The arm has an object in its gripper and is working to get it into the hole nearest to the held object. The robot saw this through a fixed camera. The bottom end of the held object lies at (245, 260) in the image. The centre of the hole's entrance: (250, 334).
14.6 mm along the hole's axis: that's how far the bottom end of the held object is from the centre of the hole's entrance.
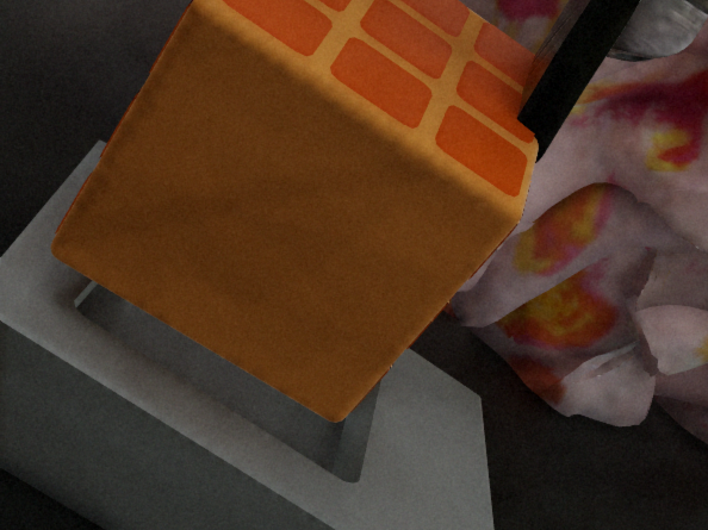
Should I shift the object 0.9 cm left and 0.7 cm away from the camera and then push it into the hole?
No. That move goes the wrong way. Tilt the object's upper end 15° away from the camera, pivoting on its leading end. Move the object 0.9 cm right and 0.7 cm away from the camera. Then guide it straight in.
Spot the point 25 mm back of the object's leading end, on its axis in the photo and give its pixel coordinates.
(317, 169)
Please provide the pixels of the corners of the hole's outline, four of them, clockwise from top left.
(145, 194), (383, 354), (375, 501), (73, 309)
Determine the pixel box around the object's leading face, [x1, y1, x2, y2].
[46, 102, 398, 441]
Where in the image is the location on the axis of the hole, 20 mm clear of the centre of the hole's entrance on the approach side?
(311, 257)
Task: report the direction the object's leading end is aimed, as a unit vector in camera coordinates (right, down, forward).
[-0.58, 0.65, 0.48]
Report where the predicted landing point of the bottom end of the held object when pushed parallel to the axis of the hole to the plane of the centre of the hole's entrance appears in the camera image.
(200, 318)
